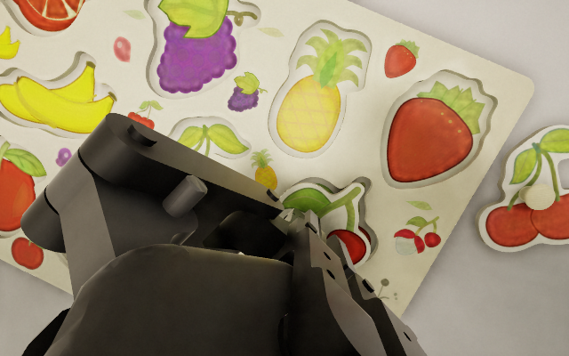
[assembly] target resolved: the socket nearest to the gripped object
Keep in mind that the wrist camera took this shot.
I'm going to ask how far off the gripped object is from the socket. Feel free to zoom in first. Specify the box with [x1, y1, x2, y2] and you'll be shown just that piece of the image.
[140, 76, 420, 356]
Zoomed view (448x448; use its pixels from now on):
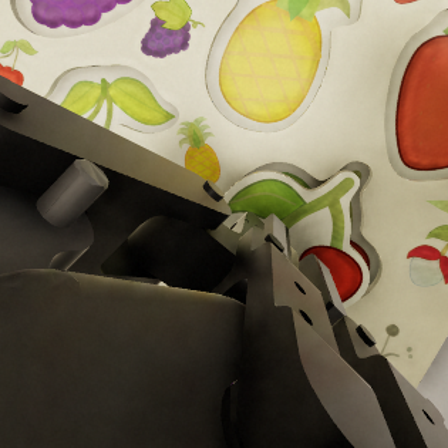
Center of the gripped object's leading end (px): (269, 252)
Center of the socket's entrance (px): (280, 247)
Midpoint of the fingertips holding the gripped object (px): (276, 268)
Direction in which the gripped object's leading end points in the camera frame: [0.12, -0.14, 0.98]
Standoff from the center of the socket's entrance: 1.2 mm
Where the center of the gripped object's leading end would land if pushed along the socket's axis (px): (269, 251)

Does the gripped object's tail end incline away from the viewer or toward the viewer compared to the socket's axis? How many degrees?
0 deg

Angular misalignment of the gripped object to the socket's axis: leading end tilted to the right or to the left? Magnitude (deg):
1 deg right

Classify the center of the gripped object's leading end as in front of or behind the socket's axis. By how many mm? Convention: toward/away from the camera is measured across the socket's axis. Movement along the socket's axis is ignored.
1.5 mm behind

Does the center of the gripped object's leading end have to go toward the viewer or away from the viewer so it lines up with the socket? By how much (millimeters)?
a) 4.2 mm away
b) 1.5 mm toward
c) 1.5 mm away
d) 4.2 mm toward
b

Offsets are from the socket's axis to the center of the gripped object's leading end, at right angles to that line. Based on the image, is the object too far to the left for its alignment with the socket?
Yes

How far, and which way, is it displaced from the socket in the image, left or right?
3.9 mm left
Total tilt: 1 deg
